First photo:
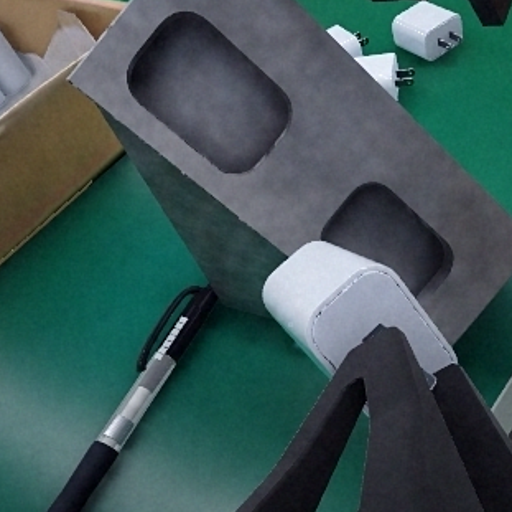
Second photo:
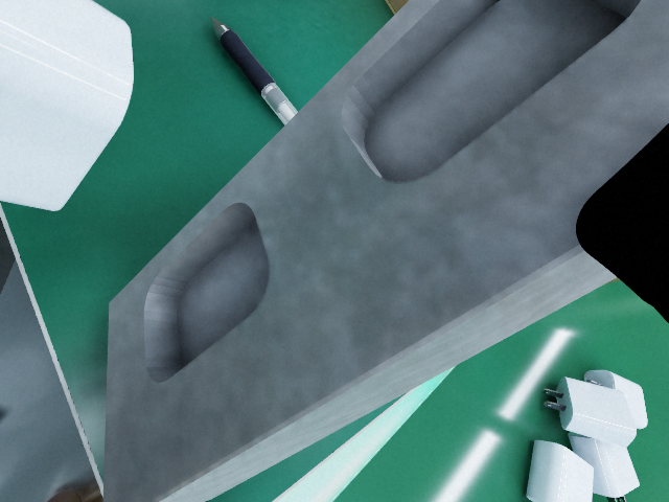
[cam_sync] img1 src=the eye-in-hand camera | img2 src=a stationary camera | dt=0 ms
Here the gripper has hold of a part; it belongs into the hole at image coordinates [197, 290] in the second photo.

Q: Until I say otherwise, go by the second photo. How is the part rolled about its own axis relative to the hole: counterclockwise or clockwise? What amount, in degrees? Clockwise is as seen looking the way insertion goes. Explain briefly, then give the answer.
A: Across its leading end, its midline runs from (56, 178) to (135, 52)
Matched to the hole, that would run from (56, 190) to (133, 39)
So it's rolled about 11° clockwise
=> 11° clockwise

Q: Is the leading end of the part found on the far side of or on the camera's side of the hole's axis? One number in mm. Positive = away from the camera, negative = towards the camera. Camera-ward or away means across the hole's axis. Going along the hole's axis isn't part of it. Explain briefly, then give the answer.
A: The second photo: leading end at (90, 124), hole at (197, 290)
The first photo: leading end at (328, 311), hole at (388, 251)
Let g be the gap along the axis, d the offset away from the second photo's camera, and s the offset downward in the second photo
s ≈ -26.9 mm
In the second photo it looks 30.8 mm out along the axis: 0.85 g + 0.52 d + 0.09 s = 30.8
In the first photo it looks 24.9 mm across the axis (down is positive): 0.86 d - 0.51 s = 24.9
Solving: g = 31.1 mm, d = 13.0 mm
=> 13.0

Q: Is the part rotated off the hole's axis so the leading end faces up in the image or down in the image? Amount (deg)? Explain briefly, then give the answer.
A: Leading end at (90, 124)
10 mm back along its center line: (28, 100)
If it were straight, that would be at (30, 92)
The difference has a component of 8.0 px down in the image
At about 5.2 px/mm, that's 8.0 / 5.2 = 1.5 mm
Its back end leans asin(1.5 / 10) = 9° that way, so its leading end points up in the image
=> 9° up

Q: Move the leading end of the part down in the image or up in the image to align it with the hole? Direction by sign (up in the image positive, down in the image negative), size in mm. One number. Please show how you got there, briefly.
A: Leading end at (90, 124), hole at (197, 290)
Gap along the axis ≈ 31.1 mm
Pushed straight in, it lands at (213, 189)
Its miss has a component of 100.0 px up in the image
Scale that way ≈ 3.72 px/mm
Offset = 100.0 / 3.72 = 26.9 mm
=> -26.9

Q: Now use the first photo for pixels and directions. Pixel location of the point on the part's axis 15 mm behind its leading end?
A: (346, 323)

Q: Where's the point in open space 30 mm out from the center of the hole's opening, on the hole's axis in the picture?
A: (415, 267)

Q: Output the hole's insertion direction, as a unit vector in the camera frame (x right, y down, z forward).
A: [-0.25, -0.25, 0.93]

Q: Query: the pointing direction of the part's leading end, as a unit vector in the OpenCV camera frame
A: [-0.40, -0.22, 0.89]

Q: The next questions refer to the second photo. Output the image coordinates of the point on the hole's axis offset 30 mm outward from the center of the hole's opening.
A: (53, 256)

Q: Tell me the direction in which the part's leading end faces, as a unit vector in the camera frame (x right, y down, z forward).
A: [0.59, 0.15, 0.79]

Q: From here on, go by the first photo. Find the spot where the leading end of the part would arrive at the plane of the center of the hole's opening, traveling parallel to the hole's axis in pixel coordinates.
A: (312, 287)

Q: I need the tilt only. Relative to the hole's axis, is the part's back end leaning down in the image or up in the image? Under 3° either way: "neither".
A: neither
